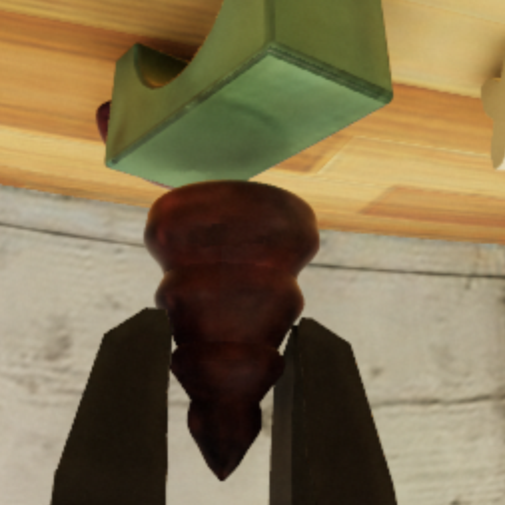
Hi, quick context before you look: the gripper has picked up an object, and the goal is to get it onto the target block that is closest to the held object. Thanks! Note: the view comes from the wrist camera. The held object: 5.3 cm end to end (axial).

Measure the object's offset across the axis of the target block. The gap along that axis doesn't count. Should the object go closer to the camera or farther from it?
Closer

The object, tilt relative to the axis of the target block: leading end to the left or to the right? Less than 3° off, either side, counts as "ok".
ok
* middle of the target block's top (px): (235, 140)
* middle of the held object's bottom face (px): (232, 204)
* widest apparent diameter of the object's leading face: 155 px
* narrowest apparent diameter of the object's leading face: 55 px
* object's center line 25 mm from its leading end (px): (228, 331)
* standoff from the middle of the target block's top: 12.9 mm
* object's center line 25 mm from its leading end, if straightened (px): (229, 330)
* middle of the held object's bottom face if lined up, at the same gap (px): (234, 200)
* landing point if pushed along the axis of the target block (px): (234, 144)
